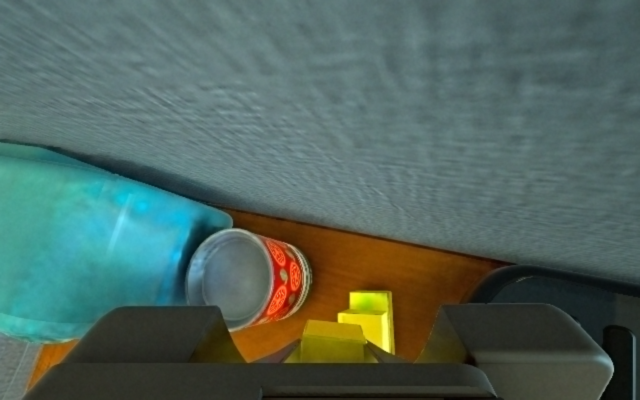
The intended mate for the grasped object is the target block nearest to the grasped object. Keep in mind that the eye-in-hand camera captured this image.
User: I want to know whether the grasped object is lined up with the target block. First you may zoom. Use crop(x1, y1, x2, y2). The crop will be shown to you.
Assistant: crop(290, 260, 430, 400)
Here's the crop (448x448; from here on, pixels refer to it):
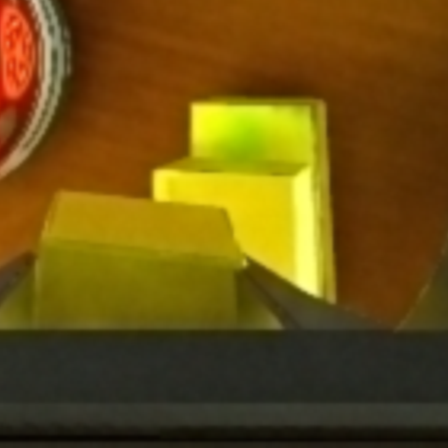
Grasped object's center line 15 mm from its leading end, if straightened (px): [108, 306]
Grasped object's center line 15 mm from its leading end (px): [134, 320]
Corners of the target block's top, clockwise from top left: [151, 168], [296, 173], [305, 352], [152, 338]
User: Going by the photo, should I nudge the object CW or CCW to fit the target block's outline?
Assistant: Nudge it 7° CCW.
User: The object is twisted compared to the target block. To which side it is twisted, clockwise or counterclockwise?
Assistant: Clockwise
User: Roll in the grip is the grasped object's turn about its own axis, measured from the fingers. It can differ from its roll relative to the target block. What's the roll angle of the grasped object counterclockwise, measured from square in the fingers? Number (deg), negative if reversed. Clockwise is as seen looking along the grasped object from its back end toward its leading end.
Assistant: -7
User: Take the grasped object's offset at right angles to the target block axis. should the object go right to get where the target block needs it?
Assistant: yes
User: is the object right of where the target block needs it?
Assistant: no
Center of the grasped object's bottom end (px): [134, 286]
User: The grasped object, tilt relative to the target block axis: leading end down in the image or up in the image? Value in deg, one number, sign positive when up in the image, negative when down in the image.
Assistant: 7
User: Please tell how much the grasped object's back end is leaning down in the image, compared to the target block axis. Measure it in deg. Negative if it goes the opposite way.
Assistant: 7
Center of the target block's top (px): [224, 256]
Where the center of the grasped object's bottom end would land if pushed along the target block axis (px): [175, 254]
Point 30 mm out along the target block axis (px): [192, 288]
